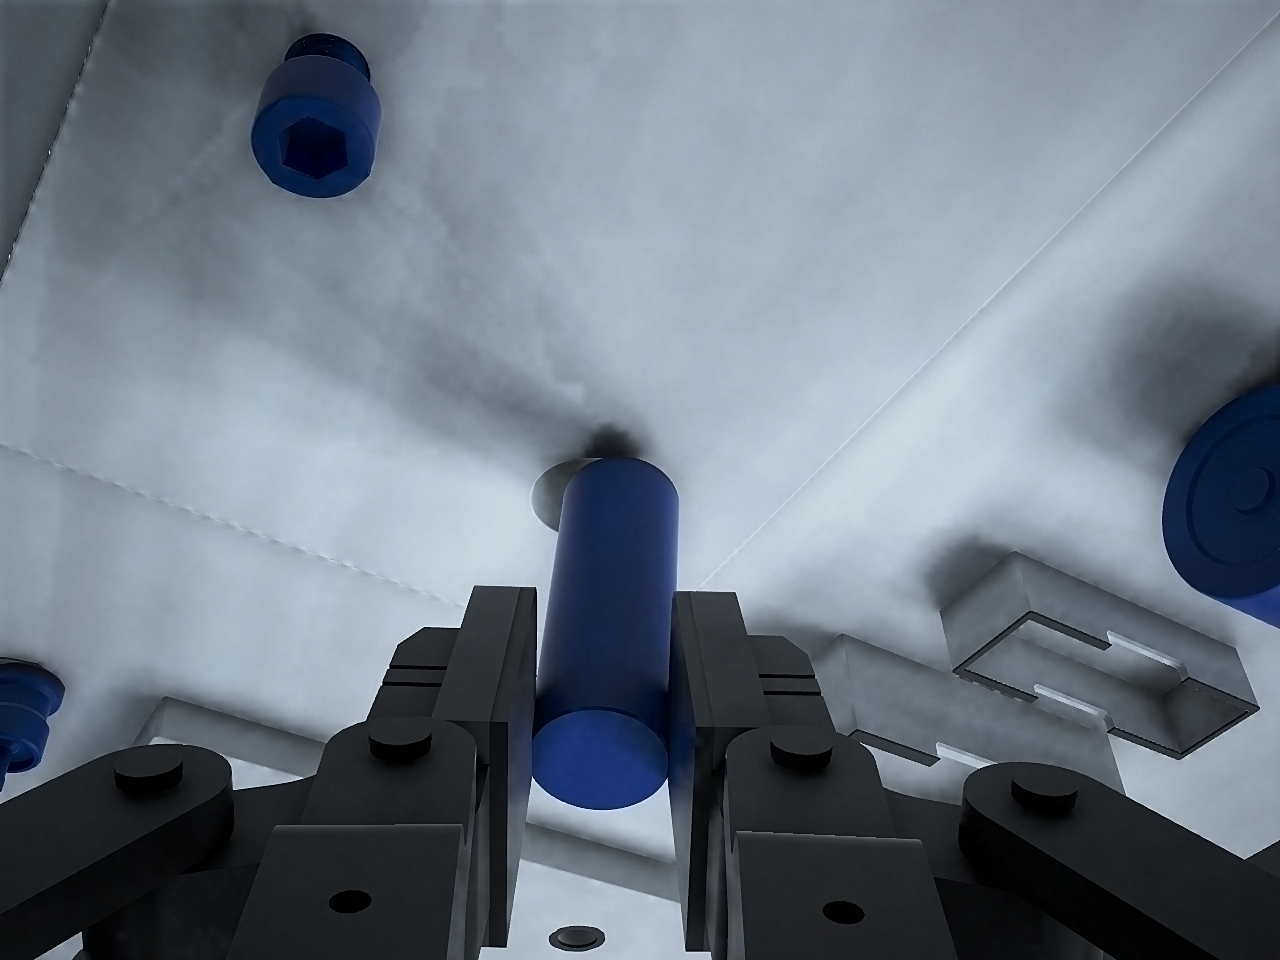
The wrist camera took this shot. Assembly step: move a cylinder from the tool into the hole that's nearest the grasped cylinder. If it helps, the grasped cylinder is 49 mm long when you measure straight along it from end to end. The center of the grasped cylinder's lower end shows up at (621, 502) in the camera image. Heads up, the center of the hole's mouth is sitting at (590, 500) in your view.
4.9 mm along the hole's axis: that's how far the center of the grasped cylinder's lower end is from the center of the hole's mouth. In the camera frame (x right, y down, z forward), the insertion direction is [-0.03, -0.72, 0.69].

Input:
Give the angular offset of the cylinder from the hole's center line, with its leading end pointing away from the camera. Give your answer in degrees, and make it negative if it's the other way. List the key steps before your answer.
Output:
If it were straight, the cylinder would be seen about 47° from end-on
It's seen about 36° from end-on
Its rear end leans 47 - 36 = 11° toward the camera, so its leading end points away from the camera
Answer: 11

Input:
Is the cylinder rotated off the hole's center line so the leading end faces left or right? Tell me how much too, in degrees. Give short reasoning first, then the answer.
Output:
Leading end at (621, 502)
30 mm back along its center line: (608, 646)
If it were straight, that would be at (626, 681)
The difference has a component of 17.8 px left
At about 8.2 px/mm, that's 17.8 / 8.2 = 2.2 mm
Its rear end leans asin(2.2 / 30) = 4° that way, so its leading end points right
Answer: Right, 4°

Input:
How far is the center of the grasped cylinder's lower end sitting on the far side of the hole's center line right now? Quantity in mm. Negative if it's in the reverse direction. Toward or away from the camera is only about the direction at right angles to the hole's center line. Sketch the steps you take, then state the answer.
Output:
Leading end at (621, 502), hole at (590, 500)
Gap along the axis ≈ 4.9 mm
Pushed straight in, it lands at (620, 476)
Its miss has a component of 22.7 px toward the camera
Scale that way ≈ 4.85 px/mm
Offset = 22.7 / 4.85 = 4.7 mm
Answer: -4.7
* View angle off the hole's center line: 47°
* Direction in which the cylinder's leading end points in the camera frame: [0.04, -0.57, 0.82]
